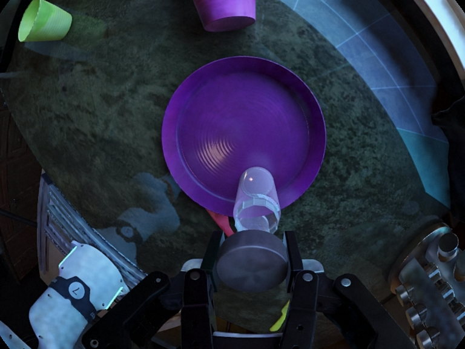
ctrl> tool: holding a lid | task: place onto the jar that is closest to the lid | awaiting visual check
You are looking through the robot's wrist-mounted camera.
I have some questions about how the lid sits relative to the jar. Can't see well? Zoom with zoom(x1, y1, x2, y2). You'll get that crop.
zoom(180, 170, 300, 290)
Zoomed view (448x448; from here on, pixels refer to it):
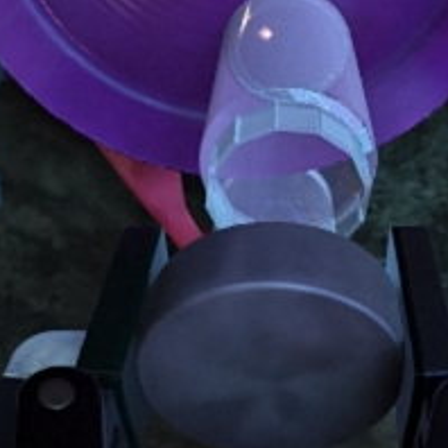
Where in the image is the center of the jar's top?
(288, 197)
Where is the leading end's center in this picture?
(273, 317)
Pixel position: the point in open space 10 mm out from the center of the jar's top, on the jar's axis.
(287, 224)
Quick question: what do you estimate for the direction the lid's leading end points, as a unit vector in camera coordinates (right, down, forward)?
[0.12, -0.36, 0.93]
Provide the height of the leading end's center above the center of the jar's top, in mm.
42
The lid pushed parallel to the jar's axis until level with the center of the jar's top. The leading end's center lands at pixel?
(277, 187)
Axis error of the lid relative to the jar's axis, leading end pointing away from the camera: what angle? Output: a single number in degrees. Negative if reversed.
-1
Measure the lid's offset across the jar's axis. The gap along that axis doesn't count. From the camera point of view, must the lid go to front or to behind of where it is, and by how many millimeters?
To behind, 3 mm
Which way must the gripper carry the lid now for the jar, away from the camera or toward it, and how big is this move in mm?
Away from the camera, 3 mm.
